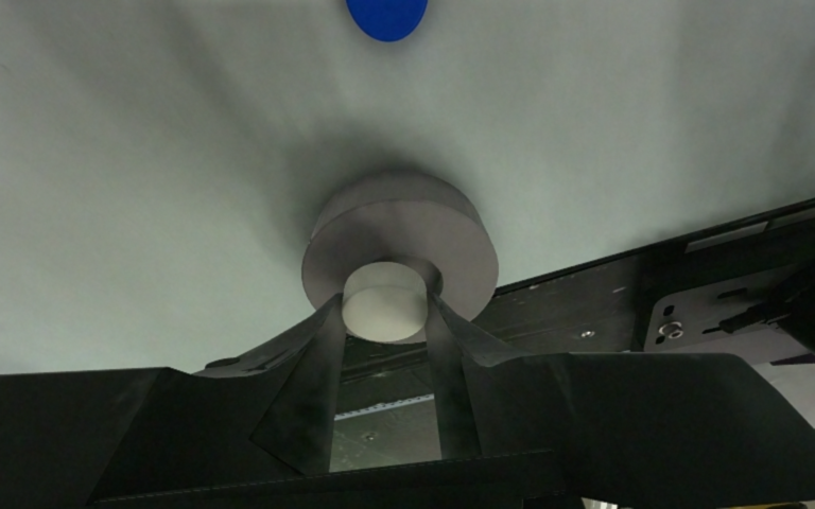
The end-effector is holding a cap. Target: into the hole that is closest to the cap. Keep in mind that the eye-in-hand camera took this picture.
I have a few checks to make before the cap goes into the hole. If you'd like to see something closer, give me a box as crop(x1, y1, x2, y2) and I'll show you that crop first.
crop(310, 200, 490, 380)
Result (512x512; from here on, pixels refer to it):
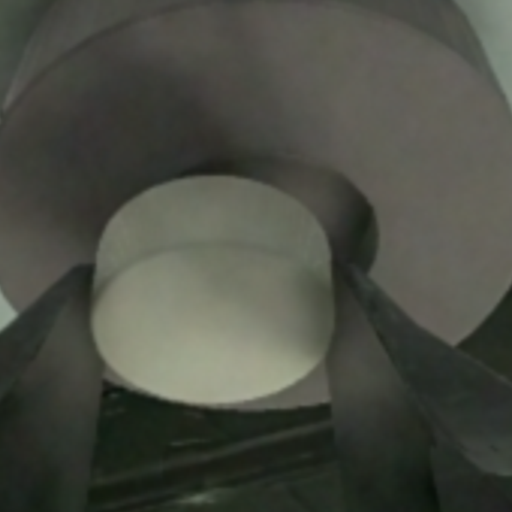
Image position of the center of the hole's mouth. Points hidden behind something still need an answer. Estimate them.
(259, 246)
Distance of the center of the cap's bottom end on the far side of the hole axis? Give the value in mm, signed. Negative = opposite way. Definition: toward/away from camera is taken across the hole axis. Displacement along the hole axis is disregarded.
-2.4
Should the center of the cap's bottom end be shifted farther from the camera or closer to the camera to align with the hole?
farther
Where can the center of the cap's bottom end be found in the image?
(215, 264)
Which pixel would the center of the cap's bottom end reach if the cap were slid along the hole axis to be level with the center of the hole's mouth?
(215, 237)
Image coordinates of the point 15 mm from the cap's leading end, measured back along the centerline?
(213, 328)
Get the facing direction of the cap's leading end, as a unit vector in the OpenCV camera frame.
[-0.04, -0.61, 0.79]
